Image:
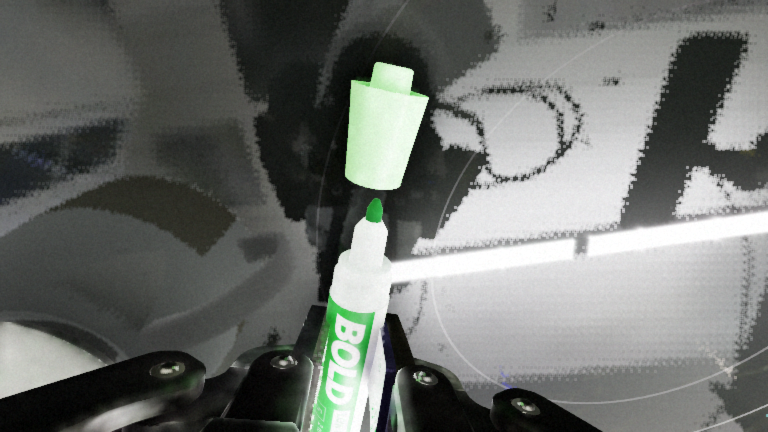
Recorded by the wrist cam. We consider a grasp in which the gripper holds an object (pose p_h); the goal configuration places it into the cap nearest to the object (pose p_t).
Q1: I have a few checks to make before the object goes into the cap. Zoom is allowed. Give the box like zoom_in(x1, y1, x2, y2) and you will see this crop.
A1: zoom_in(300, 110, 480, 290)
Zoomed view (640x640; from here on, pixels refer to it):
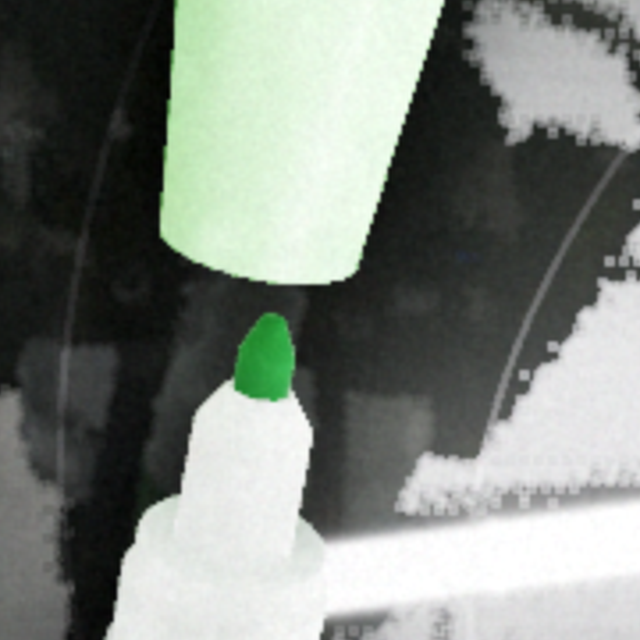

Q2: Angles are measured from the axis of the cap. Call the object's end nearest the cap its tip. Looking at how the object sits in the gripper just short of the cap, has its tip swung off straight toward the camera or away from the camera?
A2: Its tip has swung 4° away from the camera.

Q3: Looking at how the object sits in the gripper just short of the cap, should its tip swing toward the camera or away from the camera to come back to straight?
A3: Its tip should swing 4° toward the camera.

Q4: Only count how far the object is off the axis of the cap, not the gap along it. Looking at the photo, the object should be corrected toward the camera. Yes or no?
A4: No

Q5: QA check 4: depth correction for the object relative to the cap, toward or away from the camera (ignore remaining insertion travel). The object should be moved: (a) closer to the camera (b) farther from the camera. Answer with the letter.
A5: b

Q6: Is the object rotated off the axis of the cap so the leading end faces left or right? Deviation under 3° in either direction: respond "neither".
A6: neither
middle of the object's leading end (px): (273, 315)
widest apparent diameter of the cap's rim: 182 px
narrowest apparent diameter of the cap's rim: 60 px
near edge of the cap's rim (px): (252, 275)
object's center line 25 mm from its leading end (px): (222, 599)
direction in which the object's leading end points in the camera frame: [0.18, -0.91, -0.36]
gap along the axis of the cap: 4 mm
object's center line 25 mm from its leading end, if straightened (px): (219, 586)
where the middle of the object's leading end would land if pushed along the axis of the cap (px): (283, 266)
